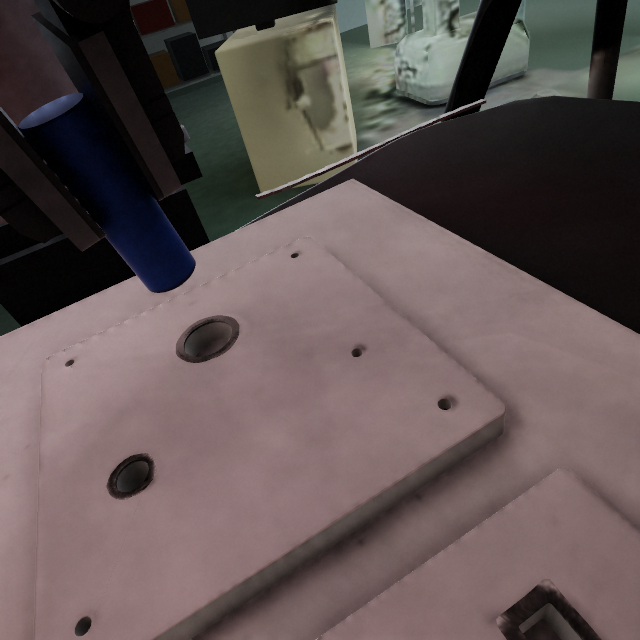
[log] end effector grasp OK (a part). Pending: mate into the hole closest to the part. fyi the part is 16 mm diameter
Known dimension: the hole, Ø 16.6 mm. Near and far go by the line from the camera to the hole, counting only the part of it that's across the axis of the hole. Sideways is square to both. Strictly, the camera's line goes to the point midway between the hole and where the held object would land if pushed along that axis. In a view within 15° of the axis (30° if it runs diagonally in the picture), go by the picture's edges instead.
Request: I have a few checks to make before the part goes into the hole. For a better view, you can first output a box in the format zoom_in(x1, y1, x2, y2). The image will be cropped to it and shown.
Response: zoom_in(30, 100, 400, 470)
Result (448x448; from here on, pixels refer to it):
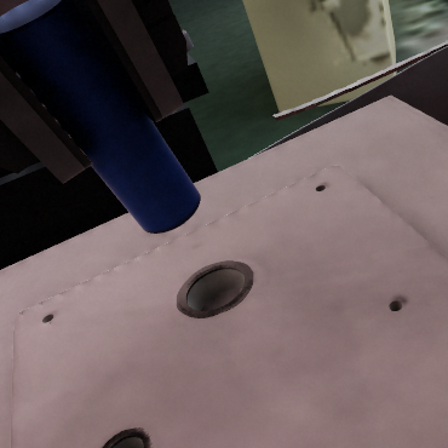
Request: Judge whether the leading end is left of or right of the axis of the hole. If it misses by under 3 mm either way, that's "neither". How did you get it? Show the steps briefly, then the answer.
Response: Leading end at (171, 211), hole at (215, 288)
Gap along the axis ≈ 26.7 mm
Pushed straight in, it lands at (214, 288)
Its miss has a component of 1.1 px left
Scale that way ≈ 3.72 px/mm
Offset = 1.1 / 3.72 = 0.3 mm
So: neither
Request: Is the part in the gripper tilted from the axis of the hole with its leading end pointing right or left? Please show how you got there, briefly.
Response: Leading end at (171, 211)
30 mm back along its center line: (94, 105)
If it were straight, that would be at (108, 95)
The difference has a component of 17.0 px left
At about 5.07 px/mm, that's 17.0 / 5.07 = 3.4 mm
Its tail end leans asin(3.4 / 30) = 7° that way, so its leading end points right
So: Right
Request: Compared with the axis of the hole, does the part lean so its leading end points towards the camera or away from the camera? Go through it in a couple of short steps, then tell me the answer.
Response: If it were straight, the part would be seen about 62° from end-on
It's seen about 58° from end-on
Its tail end leans 62 - 58 = 4° towards the camera, so its leading end points away from the camera
So: Away
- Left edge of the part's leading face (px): (142, 228)
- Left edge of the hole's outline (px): (186, 303)
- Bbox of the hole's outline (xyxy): [186, 267, 244, 310]
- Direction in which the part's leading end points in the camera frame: [0.28, 0.64, 0.72]
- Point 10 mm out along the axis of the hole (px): (200, 261)
